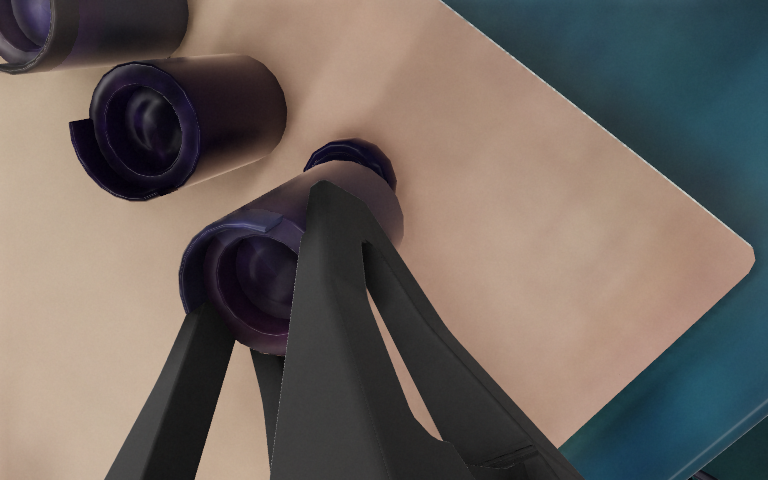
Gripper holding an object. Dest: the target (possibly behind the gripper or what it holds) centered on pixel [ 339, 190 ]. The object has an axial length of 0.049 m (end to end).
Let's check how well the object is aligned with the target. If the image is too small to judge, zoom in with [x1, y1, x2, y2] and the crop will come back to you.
[180, 90, 470, 380]
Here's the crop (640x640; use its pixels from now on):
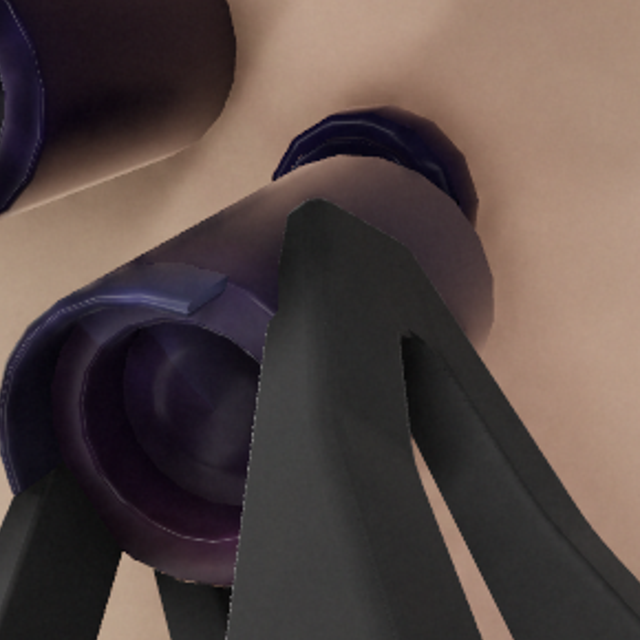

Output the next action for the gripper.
Shift the object 5.9 mm left and 4.6 mm up in the image. Then guide it straight on.

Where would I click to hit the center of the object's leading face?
(366,286)

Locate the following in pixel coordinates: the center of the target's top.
(351,222)

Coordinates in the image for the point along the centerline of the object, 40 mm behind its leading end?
(202,420)

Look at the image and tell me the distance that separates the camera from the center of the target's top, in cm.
17.8 cm

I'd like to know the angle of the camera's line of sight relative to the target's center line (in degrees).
26°

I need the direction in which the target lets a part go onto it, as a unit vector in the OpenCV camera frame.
[0.32, -0.29, 0.90]

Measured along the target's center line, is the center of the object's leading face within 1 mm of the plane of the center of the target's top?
no

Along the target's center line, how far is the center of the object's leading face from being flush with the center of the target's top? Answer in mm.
10.3 mm

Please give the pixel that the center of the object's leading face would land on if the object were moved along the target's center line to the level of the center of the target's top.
(398,263)

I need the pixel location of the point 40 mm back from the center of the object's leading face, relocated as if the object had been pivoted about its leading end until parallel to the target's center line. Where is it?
(199,406)

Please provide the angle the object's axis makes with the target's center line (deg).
2°
